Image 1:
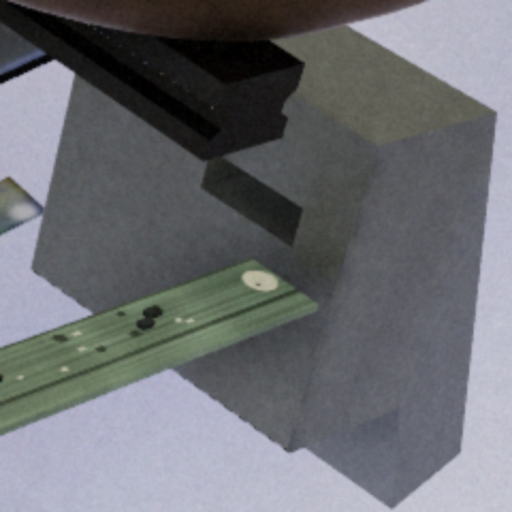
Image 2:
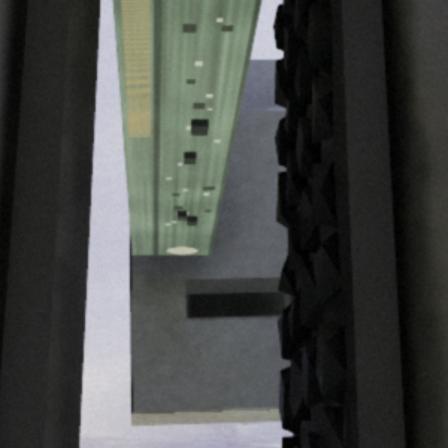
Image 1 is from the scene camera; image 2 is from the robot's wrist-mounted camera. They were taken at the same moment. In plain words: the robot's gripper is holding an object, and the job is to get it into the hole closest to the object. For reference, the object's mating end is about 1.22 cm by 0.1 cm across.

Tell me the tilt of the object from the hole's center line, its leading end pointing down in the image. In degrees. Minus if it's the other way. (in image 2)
1
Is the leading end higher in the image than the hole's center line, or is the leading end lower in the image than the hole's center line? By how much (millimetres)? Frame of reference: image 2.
6.4 mm higher
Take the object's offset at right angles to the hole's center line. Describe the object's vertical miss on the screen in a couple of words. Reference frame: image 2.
Too far up
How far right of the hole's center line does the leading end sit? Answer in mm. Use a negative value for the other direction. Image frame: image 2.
-10.9
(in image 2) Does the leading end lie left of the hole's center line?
yes
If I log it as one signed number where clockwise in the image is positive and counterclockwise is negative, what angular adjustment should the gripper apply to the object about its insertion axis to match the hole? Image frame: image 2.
-2°
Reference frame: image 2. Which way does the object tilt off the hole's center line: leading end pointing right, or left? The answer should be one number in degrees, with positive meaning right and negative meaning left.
1
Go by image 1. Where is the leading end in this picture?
[283, 283]
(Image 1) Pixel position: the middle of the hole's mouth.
[251, 198]
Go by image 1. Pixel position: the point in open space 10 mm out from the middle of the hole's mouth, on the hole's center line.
[200, 212]
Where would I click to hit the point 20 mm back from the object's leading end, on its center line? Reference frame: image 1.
[182, 322]
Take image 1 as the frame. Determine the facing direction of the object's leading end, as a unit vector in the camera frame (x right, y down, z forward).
[0.65, -0.26, 0.71]
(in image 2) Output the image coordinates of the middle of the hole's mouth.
[240, 297]
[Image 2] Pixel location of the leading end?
[171, 252]
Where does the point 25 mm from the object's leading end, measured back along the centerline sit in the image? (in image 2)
[174, 210]
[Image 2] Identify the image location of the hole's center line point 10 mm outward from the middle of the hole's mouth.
[246, 285]
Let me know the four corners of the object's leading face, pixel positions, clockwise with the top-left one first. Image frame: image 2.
[132, 248], [211, 249], [211, 255], [132, 255]
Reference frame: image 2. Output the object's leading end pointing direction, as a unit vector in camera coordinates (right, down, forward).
[-0.05, 0.39, 0.92]
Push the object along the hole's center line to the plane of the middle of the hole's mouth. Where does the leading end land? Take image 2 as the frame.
[171, 255]
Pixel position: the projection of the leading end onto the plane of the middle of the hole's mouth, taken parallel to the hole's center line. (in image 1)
[296, 279]
